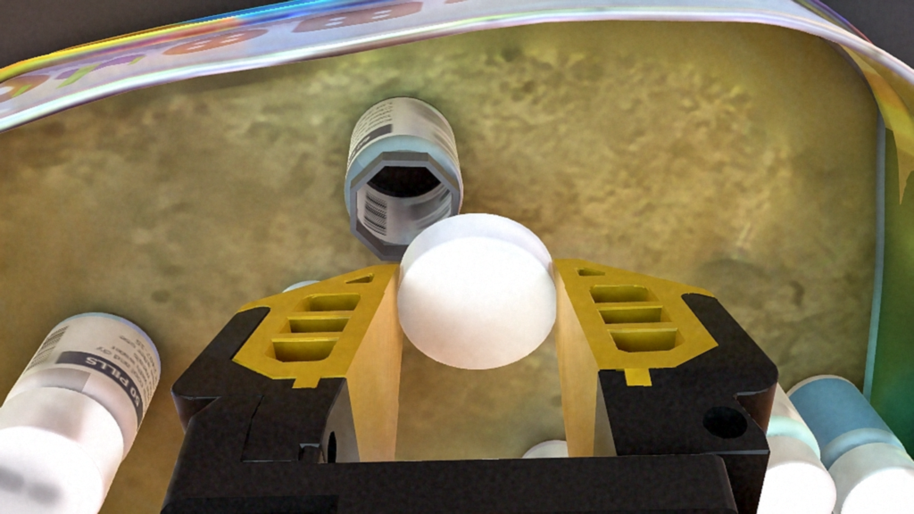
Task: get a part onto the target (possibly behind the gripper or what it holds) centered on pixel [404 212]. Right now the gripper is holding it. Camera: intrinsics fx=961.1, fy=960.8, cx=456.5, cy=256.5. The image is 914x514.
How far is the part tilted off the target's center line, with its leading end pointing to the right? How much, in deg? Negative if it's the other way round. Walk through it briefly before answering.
Leading end at (476, 278)
10 mm back along its center line: (477, 306)
If it were straight, that would be at (480, 300)
The difference has a component of 3.9 px to the left
At about 4.91 px/mm, that's 3.9 / 4.91 = 0.8 mm
Its back end leans asin(0.8 / 10) = 5° that way, so its leading end points to the right
Answer: 5
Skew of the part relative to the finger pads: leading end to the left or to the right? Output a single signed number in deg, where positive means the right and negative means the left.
0
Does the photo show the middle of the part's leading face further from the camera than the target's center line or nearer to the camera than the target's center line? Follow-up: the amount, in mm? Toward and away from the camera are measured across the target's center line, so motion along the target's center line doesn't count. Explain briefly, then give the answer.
Leading end at (476, 278), target at (404, 212)
Gap along the axis ≈ 30.0 mm
Pushed straight on, it lands at (467, 224)
Its miss has a component of 18.5 px further from the camera
Scale that way ≈ 3.86 px/mm
Offset = 18.5 / 3.86 = 4.8 mm
Answer: further, 4.8 mm
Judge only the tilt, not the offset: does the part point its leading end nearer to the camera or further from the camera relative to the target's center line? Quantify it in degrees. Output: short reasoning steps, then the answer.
If it were straight, the part would be seen about 26° from end-on
It's seen about 35° from end-on
Its back end leans 35 - 26 = 9° further from the camera, so its leading end points nearer to the camera
Answer: nearer, 9°
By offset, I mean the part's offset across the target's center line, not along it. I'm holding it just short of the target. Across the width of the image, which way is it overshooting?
To the right.
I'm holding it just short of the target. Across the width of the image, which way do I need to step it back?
To the left.
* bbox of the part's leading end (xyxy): [399, 212, 554, 340]
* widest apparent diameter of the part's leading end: 155 px
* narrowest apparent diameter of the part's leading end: 128 px
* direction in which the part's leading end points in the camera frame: [0.01, -0.55, 0.84]
